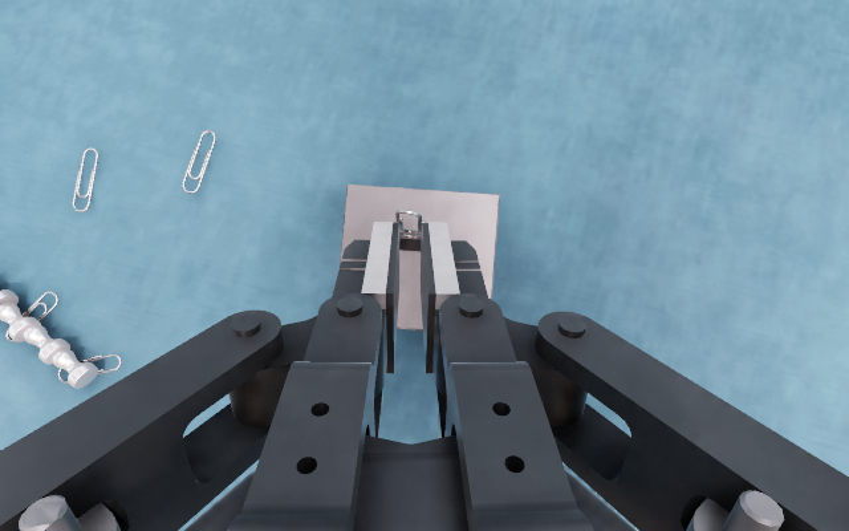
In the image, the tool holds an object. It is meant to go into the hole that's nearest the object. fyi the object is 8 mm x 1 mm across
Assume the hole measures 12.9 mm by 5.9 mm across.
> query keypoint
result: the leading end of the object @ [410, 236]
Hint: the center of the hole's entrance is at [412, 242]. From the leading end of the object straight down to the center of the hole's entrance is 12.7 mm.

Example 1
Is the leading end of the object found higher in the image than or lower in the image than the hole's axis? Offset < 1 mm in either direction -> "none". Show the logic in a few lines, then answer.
Lower end at [410, 236], hole at [412, 242]
Gap along the axis ≈ 12.7 mm
Pushed straight in, it lands at [413, 241]
Its miss has a component of 0.8 px toward the top of the picture
Scale that way ≈ 3.01 px/mm
Offset = 0.8 / 3.01 = 0.3 mm
Answer: none

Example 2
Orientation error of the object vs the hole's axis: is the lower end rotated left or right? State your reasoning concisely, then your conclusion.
Lower end at [410, 236]
20 mm back along its center line: [409, 220]
If it were straight, that would be at [402, 227]
The difference has a component of 7.0 px right
At about 3.73 px/mm, that's 7.0 / 3.73 = 1.9 mm
Its tail end leans asin(1.9 / 20) = 5° that way, so its lower end points left
Answer: left

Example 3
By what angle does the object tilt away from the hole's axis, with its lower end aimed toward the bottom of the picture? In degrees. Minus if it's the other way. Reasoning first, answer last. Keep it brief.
Lower end at [410, 236]
20 mm back along its center line: [409, 220]
If it were straight, that would be at [402, 227]
The difference has a component of 7.0 px toward the top of the picture
At about 3.72 px/mm, that's 7.0 / 3.72 = 1.9 mm
Its tail end leans asin(1.9 / 20) = 5° that way, so its lower end points toward the bottom of the picture
Answer: 5

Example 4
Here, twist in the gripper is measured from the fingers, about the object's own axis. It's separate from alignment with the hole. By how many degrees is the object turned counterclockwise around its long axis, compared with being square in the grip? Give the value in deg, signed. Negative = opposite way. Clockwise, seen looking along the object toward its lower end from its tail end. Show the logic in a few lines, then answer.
Across its lower end, its midline runs from [400, 234] to [419, 238]
Square in the fingers, that would run from [399, 236] to [420, 236]
So it's rolled about 10° clockwise
Answer: -10
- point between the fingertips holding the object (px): [410, 265]
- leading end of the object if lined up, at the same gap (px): [408, 237]
